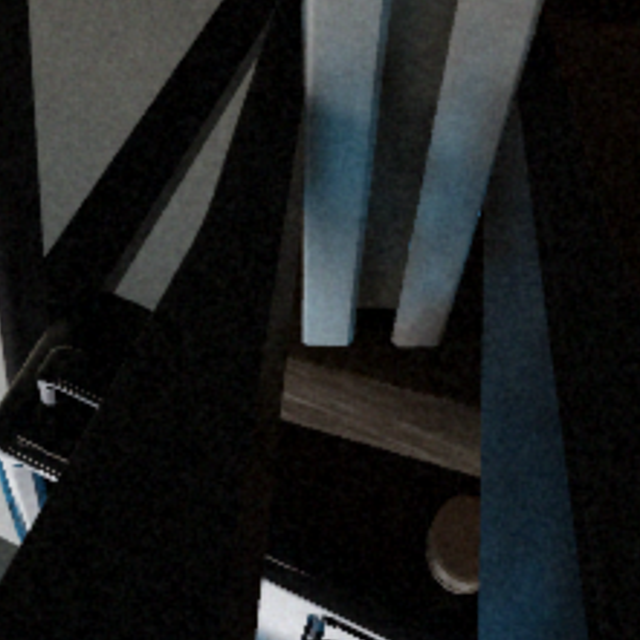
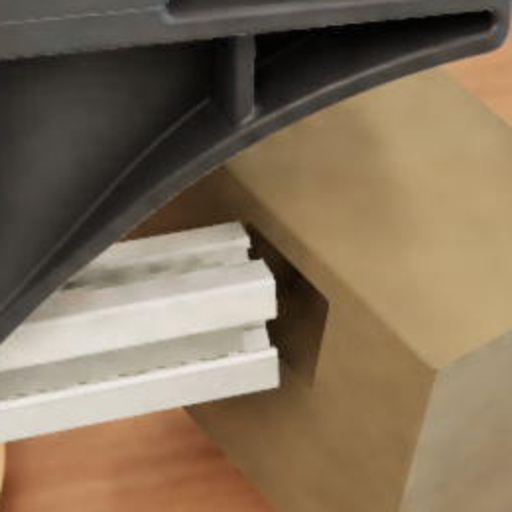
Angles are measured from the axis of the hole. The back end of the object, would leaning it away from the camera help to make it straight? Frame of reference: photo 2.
No

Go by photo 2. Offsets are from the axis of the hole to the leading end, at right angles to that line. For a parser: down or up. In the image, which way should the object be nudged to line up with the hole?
down

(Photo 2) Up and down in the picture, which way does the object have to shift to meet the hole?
Down

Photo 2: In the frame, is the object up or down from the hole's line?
It's up from the line in the frame.

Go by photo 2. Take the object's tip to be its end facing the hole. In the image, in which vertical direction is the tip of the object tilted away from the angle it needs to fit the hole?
Down

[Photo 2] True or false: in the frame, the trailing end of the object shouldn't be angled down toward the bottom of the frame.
False

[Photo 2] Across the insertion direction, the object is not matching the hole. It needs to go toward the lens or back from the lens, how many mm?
Back from the lens, 4 mm.
